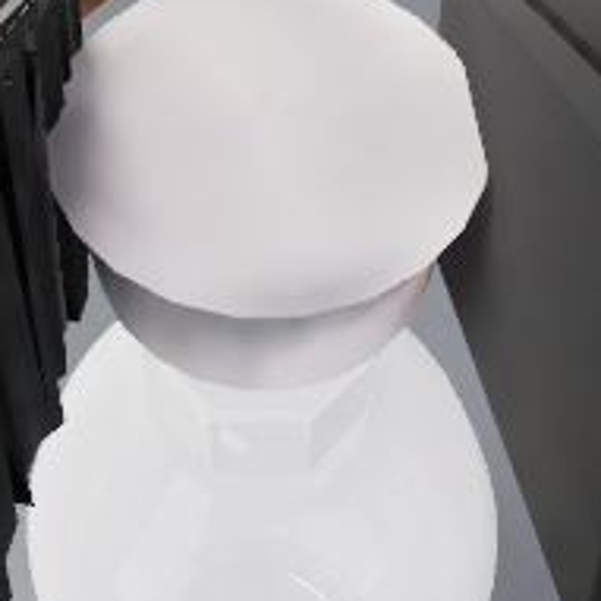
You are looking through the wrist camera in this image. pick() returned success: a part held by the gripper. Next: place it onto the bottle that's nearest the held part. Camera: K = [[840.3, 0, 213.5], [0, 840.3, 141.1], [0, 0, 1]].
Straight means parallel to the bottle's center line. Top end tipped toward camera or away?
toward
